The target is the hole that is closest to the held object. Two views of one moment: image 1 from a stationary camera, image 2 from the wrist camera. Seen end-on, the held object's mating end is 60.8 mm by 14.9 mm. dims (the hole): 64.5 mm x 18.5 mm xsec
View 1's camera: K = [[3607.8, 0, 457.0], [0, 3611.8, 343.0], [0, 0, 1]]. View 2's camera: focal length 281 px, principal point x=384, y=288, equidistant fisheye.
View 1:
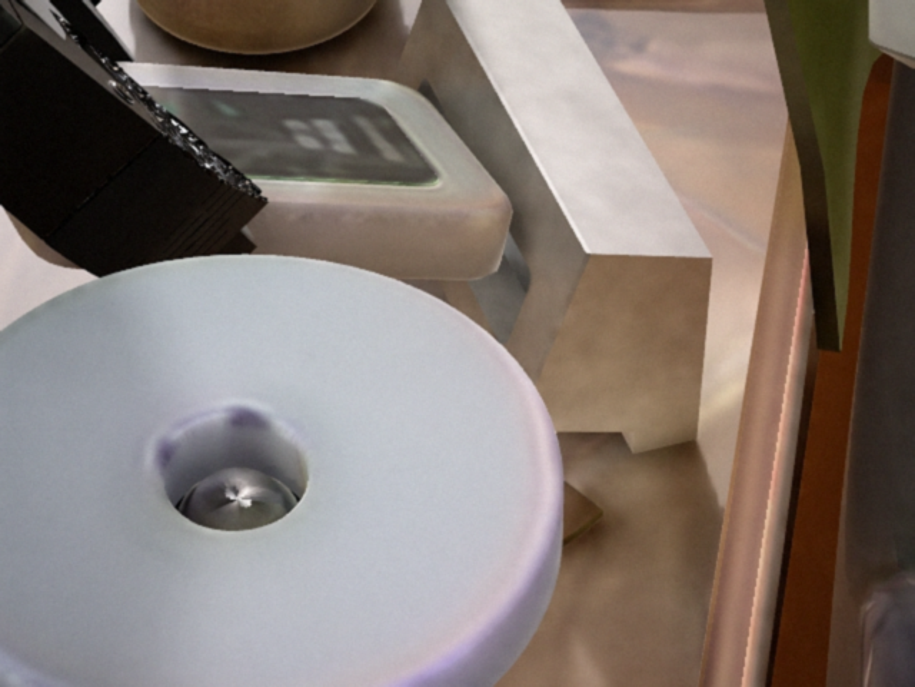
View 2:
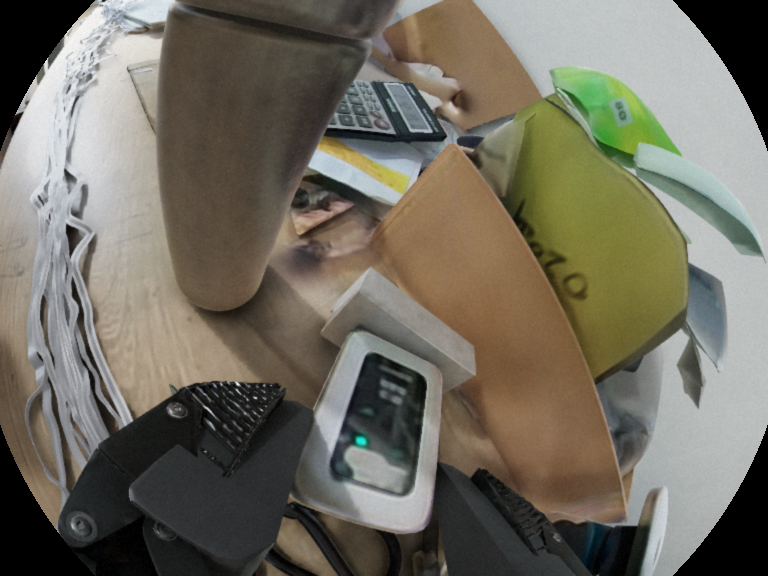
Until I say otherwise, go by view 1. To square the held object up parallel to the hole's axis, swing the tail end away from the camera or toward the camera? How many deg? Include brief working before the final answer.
Leading end at x=463, y=177
30 mm back along its center line: x=325, y=170
If it were straight, that would be at x=325, y=171
The difference has a component of 0.3 px away from the camera
At about 2.15 px/mm, that's 0.3 / 2.15 = 0.1 mm
Its tail end leans asin(0.1 / 30) = 0° that way
Answer: 0 degrees
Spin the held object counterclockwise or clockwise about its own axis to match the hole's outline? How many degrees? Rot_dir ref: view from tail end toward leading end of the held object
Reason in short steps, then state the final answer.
Across its leading end, its midline runs from x=455, y=209 to x=472, y=145
Matched to the hole, that would run from x=453, y=205 to x=475, y=149
So it's rolled about 11° counterclockwise
Answer: clockwise, 11 degrees
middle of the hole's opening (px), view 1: x=462, y=209
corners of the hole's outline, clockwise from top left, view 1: x=424, y=73, x=534, y=278, x=503, y=352, x=397, y=146
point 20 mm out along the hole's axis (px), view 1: x=371, y=206
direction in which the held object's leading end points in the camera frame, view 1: [0.90, 0.02, 0.44]
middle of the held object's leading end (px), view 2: x=395, y=353
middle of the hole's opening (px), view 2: x=393, y=359
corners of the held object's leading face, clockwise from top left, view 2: x=361, y=326, x=437, y=364, x=424, y=376, x=352, y=341
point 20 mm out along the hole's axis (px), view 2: x=387, y=385
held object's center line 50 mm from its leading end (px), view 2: x=377, y=426
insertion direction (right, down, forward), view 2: [0.18, -0.53, 0.83]
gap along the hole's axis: 0.5 mm
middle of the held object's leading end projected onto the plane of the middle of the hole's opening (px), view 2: x=395, y=352
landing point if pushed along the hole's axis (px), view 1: x=466, y=177
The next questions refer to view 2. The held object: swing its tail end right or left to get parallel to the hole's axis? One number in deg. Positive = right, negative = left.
0
